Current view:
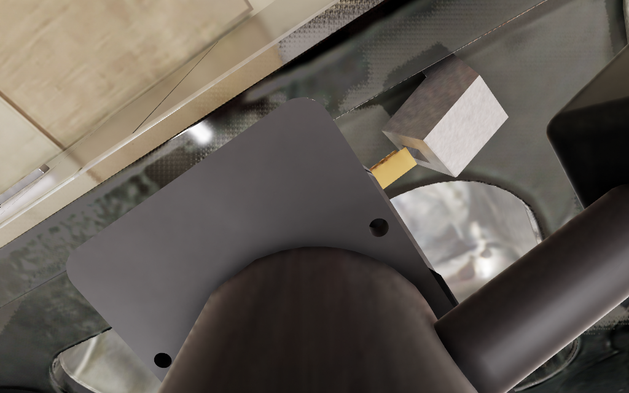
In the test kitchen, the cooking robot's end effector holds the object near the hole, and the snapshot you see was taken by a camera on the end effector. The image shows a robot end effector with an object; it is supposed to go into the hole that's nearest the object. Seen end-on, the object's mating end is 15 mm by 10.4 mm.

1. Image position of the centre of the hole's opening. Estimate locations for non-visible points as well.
(415, 153)

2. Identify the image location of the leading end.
(405, 157)

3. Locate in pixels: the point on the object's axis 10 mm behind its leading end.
(390, 168)

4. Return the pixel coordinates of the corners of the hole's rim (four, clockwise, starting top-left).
(401, 144), (418, 149), (431, 163), (413, 158)

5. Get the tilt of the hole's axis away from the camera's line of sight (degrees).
75

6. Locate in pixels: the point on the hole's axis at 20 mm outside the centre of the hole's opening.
(390, 183)

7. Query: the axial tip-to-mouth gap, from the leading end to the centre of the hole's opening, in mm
4.7

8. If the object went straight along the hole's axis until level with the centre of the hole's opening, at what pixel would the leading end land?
(411, 150)

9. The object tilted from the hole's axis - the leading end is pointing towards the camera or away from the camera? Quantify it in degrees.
10 degrees away

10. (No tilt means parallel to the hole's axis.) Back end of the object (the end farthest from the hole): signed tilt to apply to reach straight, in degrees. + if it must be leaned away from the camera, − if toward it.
10°

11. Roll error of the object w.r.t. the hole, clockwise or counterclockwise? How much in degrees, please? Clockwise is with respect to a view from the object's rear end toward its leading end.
18 degrees counterclockwise

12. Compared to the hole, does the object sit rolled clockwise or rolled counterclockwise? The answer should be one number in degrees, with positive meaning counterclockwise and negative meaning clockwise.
18

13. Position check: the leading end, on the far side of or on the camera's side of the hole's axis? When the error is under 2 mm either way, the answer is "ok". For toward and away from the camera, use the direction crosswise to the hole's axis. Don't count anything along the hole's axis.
ok
